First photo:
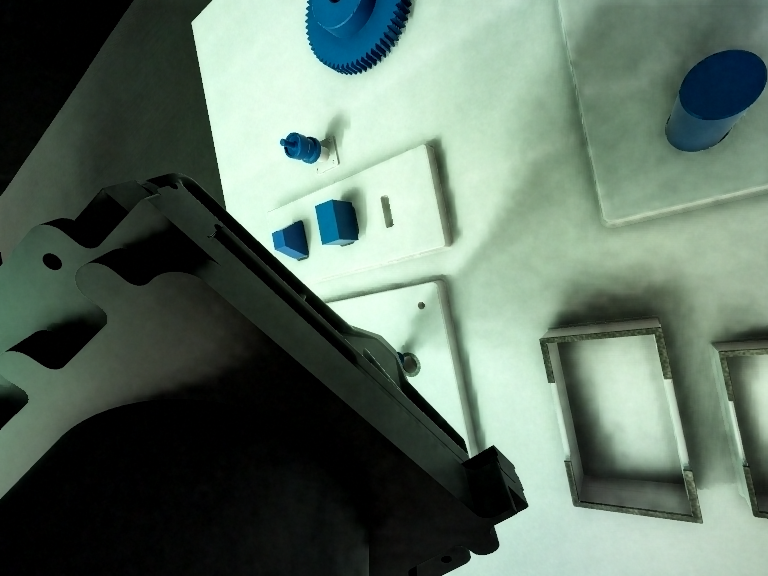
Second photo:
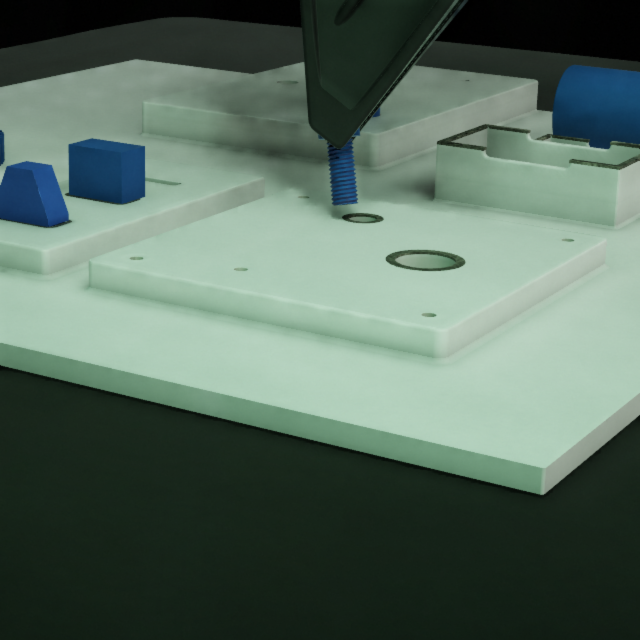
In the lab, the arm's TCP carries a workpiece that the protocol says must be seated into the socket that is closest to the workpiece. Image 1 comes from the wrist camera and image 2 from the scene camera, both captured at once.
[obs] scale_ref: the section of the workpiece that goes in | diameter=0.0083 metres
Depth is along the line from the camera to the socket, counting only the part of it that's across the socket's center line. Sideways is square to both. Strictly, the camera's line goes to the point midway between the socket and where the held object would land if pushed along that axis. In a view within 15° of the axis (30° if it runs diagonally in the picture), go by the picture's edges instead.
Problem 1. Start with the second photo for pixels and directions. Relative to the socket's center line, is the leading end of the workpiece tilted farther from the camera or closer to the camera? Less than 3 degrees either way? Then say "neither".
Closer
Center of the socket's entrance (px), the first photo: [409, 364]
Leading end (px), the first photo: [396, 359]
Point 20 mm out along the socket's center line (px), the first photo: [388, 375]
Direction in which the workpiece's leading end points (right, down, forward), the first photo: [0.44, 0.17, 0.88]
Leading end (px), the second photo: [345, 204]
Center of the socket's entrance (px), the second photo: [362, 218]
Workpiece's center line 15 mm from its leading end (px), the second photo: [340, 155]
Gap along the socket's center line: 4.4 mm
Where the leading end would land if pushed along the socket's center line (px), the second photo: [344, 218]
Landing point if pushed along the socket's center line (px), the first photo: [401, 357]

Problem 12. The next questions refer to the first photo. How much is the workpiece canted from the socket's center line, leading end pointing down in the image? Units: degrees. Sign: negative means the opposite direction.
10
